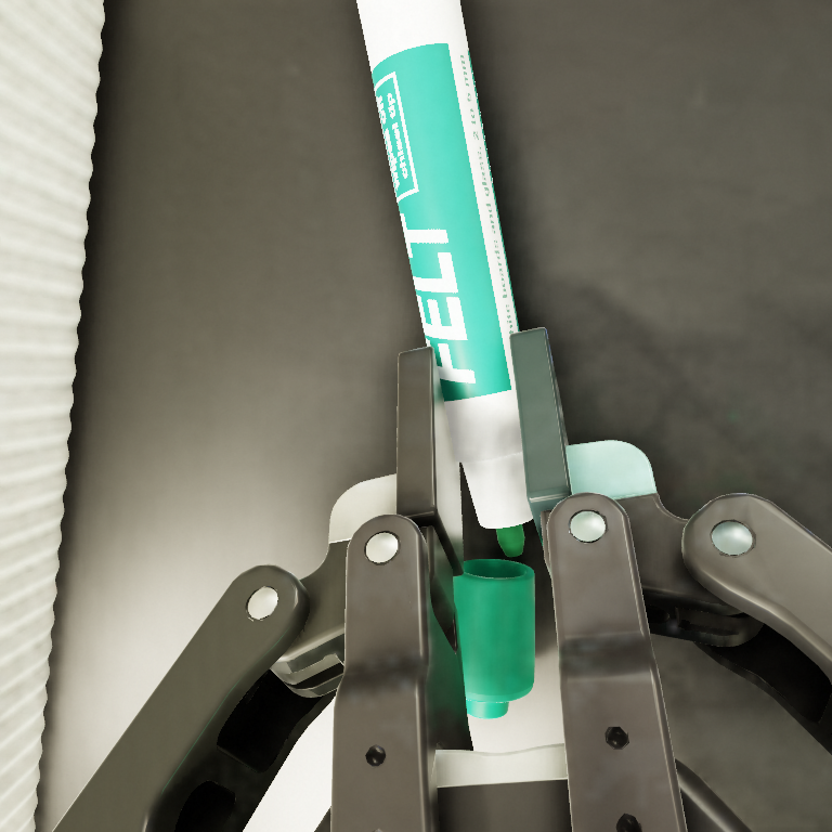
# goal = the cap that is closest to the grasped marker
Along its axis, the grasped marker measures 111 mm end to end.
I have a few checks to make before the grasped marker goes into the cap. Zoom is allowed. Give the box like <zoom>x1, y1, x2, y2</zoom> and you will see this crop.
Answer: <zoom>370, 320, 700, 650</zoom>
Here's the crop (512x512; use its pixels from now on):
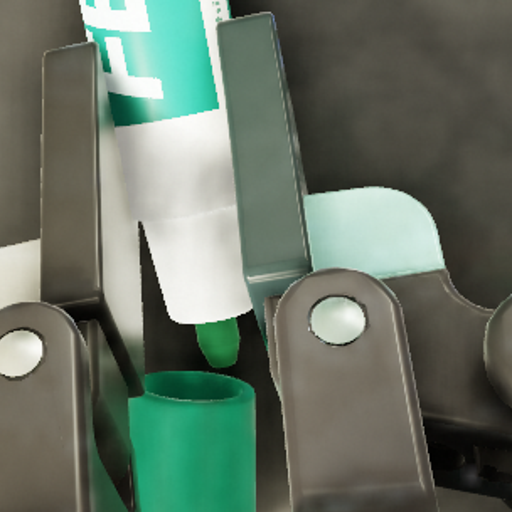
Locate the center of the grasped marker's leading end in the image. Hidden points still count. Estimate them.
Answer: (223, 364)
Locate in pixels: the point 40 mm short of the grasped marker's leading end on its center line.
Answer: (163, 53)
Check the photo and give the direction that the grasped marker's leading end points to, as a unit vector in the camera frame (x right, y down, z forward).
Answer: [0.20, 0.98, 0.09]
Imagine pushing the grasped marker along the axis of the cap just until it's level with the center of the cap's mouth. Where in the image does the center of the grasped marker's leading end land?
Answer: (222, 391)
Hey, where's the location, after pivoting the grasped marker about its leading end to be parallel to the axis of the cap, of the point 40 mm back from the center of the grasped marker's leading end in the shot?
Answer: (240, 48)
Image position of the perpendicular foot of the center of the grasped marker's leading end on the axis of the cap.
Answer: (193, 359)
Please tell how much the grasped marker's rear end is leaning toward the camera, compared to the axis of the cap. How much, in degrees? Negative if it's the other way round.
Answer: +3
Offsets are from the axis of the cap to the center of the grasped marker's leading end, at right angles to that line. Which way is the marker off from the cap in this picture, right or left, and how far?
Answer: Right, 3.8 mm
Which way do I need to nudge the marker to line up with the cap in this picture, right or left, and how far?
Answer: Left, 3.8 mm
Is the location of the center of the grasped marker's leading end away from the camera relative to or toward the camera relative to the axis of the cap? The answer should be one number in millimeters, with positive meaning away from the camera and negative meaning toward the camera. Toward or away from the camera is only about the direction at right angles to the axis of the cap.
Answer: -1.5
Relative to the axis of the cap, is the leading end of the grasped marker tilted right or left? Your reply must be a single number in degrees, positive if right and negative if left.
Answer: +14
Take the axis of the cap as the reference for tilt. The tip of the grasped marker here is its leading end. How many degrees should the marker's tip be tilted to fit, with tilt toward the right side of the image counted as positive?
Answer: -14°
